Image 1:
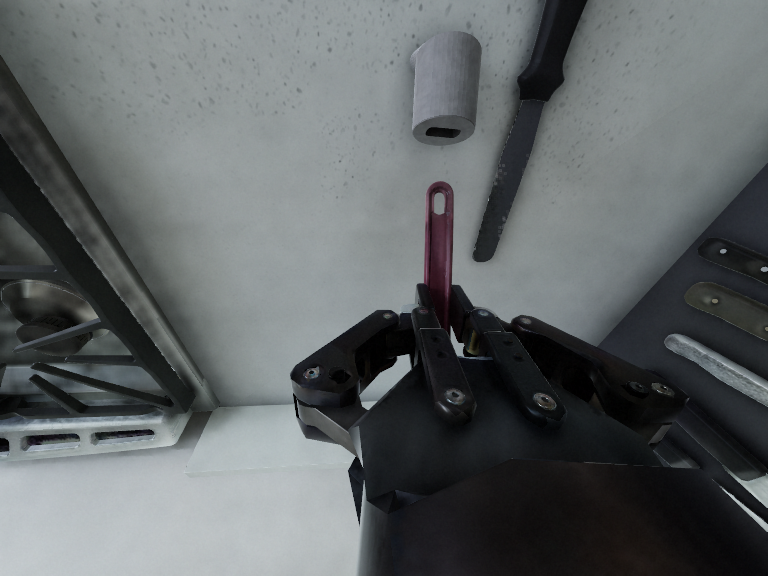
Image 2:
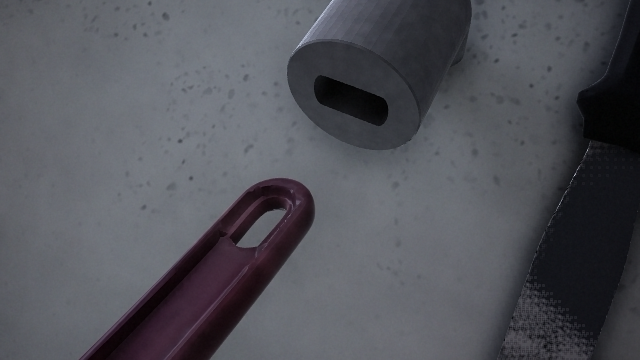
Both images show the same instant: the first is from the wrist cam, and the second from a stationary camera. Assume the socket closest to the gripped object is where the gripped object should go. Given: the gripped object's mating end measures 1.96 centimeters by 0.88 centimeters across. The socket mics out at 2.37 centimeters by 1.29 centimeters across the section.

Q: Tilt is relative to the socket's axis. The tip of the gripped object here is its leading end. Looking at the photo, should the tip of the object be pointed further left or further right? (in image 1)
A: It should be pointed further right.
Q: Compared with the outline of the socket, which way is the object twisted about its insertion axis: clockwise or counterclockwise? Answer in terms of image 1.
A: It's twisted counterclockwise.
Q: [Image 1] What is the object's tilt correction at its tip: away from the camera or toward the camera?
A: The tip needs 16° toward the camera.
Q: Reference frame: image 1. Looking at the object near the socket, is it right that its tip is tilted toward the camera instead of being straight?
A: No
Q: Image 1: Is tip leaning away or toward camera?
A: away
